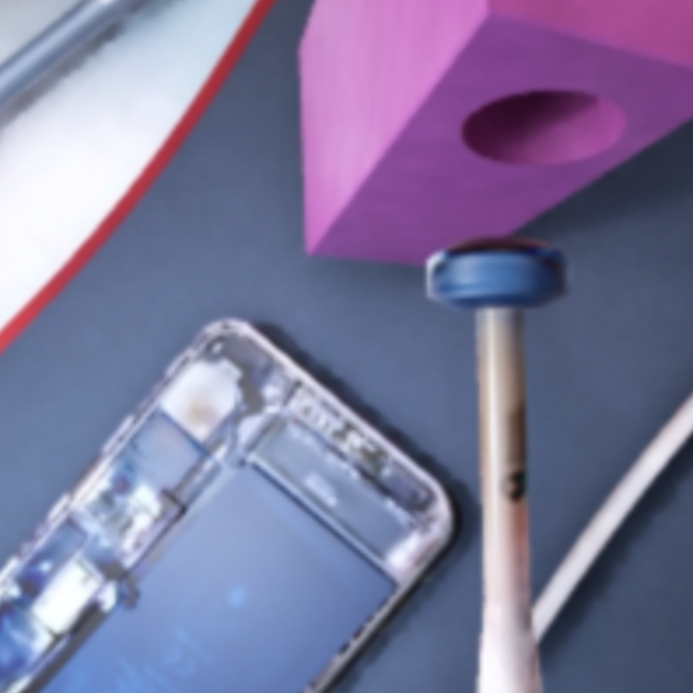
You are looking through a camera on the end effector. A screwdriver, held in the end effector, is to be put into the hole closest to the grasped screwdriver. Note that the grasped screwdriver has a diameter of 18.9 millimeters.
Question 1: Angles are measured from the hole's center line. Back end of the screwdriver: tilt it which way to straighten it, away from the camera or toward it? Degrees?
Toward the camera, 5°

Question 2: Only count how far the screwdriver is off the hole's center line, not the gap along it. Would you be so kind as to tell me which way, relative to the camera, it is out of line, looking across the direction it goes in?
Toward the camera

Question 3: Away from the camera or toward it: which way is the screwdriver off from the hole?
toward

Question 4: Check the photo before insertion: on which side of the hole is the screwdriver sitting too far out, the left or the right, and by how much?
The left, 6.4 mm

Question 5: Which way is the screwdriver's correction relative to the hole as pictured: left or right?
Right
